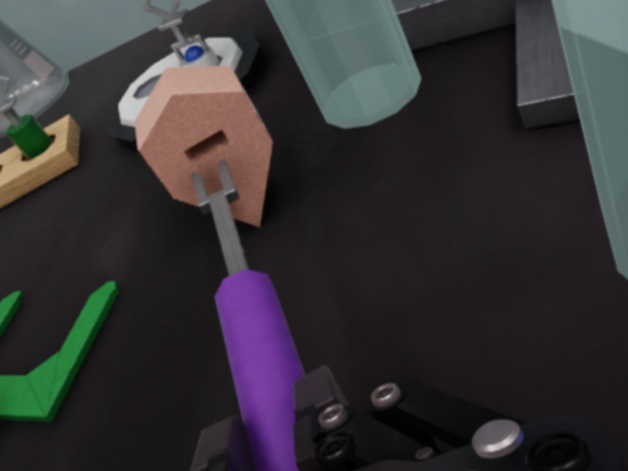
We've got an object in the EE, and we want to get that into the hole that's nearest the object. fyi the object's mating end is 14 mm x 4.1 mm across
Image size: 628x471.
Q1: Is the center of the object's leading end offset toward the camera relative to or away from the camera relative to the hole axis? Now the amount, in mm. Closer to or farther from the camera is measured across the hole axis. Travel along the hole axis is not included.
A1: Away, 8.2 mm
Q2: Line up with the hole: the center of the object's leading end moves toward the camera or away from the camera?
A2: Toward
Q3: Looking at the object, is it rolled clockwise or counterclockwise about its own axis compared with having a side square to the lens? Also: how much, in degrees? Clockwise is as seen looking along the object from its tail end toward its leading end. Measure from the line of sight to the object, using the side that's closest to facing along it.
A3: Counterclockwise, 9 degrees
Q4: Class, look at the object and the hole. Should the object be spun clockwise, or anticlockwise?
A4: anticlockwise
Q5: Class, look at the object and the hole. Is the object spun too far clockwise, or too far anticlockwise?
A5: clockwise
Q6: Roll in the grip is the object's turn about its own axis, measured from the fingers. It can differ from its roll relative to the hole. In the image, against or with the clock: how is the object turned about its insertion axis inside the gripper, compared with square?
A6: with the clock
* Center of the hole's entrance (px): (206,146)
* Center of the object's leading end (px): (209,170)
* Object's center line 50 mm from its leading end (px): (233,251)
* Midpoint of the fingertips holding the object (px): (282,414)
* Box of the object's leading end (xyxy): [190, 158, 229, 182]
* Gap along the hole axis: 2.9 mm
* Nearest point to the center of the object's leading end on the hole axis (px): (207,150)
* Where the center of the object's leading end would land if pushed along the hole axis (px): (208,166)
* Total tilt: 1 degree
